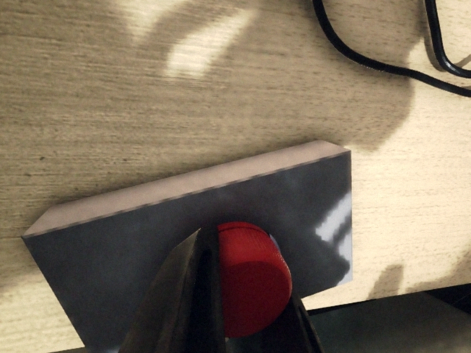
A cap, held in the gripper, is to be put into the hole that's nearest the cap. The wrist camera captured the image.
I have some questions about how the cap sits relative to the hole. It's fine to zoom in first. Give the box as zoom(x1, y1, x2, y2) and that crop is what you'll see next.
zoom(120, 143, 330, 353)
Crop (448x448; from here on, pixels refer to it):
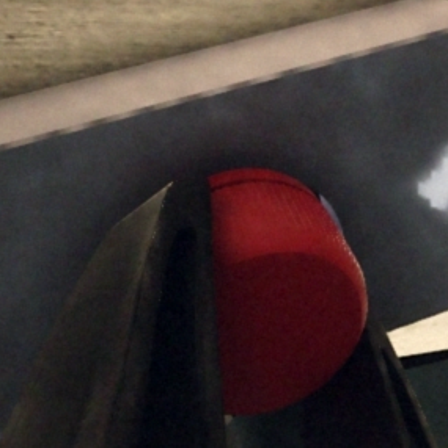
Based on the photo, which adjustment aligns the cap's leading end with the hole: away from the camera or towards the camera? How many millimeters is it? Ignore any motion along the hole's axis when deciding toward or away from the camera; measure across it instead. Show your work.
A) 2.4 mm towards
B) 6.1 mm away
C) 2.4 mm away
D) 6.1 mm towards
Leading end at (238, 255), hole at (242, 269)
Gap along the axis ≈ 3.5 mm
Pushed straight in, it lands at (233, 241)
Its miss has a component of 29.4 px towards the camera
Scale that way ≈ 4.85 px/mm
Offset = 29.4 / 4.85 = 6.1 mm
Answer: B
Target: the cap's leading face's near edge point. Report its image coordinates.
(210, 175)
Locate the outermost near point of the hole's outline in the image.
(211, 181)
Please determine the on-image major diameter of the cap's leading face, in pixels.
197
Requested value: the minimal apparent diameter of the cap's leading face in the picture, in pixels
157
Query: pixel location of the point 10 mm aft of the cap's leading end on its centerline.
(254, 299)
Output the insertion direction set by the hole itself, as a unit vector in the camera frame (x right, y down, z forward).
[-0.24, -0.32, 0.92]
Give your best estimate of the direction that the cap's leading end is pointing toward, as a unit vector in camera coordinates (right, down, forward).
[-0.24, -0.31, 0.92]
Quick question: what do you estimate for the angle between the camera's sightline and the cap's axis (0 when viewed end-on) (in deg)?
40
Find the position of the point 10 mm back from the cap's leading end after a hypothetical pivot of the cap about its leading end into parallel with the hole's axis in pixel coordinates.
(254, 299)
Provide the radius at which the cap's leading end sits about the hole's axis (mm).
6.1
